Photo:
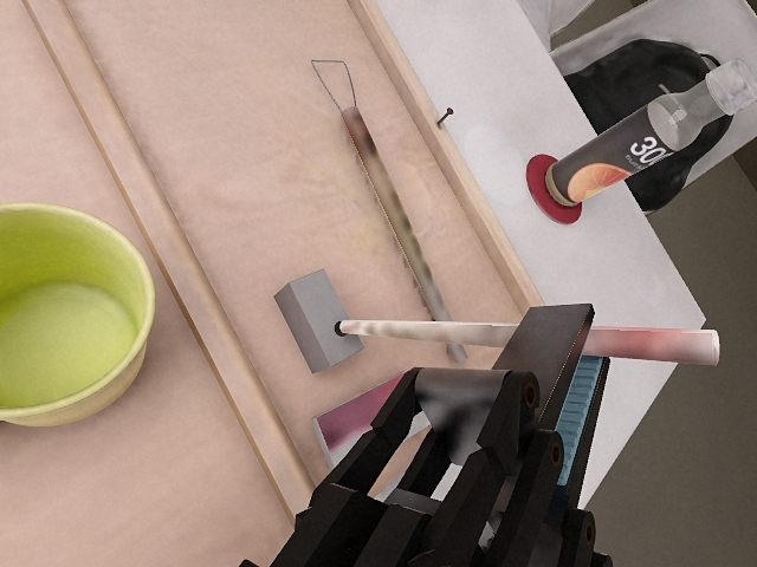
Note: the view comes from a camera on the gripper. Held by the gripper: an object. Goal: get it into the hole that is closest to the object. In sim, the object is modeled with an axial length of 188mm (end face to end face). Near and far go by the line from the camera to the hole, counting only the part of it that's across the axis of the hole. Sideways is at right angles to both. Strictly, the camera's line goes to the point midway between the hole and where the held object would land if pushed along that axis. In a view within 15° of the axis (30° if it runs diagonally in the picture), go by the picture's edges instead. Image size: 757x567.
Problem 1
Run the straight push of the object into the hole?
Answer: No. Swing the object's rear end 18 deg up in the image and 5 deg towards the camera, pivoting on its leading end. Then slide it straight in.
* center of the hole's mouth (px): (341, 328)
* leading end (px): (345, 326)
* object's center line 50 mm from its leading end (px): (401, 329)
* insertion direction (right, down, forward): [-0.49, 0.30, 0.82]
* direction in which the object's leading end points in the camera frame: [-0.66, 0.04, 0.75]
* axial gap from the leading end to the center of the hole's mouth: 7 mm
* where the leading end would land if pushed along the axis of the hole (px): (340, 328)
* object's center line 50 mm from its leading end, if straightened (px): (385, 306)
